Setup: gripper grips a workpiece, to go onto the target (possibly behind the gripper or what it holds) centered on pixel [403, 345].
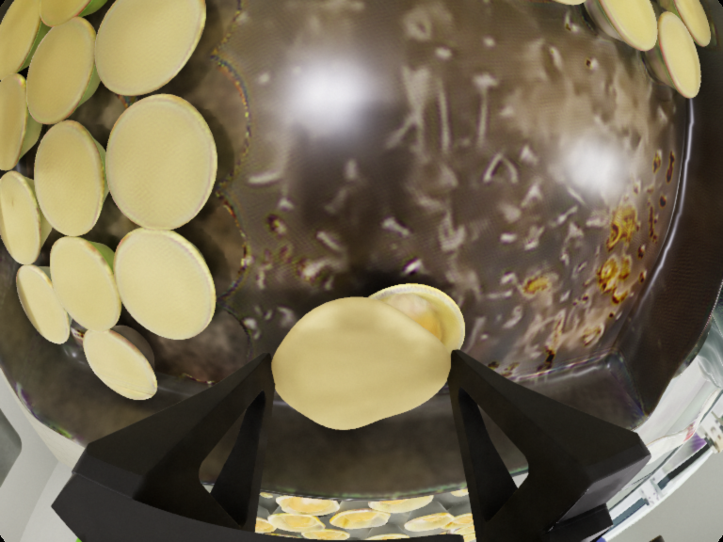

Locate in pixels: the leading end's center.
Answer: (361, 365)

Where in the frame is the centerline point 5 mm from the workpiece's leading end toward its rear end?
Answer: (362, 376)

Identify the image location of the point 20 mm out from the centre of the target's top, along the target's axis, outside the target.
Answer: (413, 379)

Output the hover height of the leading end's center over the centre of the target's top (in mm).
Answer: 10 mm

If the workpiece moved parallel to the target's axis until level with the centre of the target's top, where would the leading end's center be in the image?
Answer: (360, 348)

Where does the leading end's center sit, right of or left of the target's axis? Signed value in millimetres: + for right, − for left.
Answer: -18

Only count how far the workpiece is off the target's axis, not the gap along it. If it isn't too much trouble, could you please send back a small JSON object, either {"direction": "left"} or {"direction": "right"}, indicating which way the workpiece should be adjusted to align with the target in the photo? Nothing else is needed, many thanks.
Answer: {"direction": "right"}

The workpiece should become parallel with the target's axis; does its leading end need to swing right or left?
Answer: left

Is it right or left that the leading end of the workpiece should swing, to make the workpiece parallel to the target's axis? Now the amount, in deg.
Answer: left, 5 degrees

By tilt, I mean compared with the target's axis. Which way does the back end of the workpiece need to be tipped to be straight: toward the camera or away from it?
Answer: The back end needs to be tipped toward the camera.

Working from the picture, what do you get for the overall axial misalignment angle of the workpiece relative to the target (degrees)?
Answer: 11 degrees
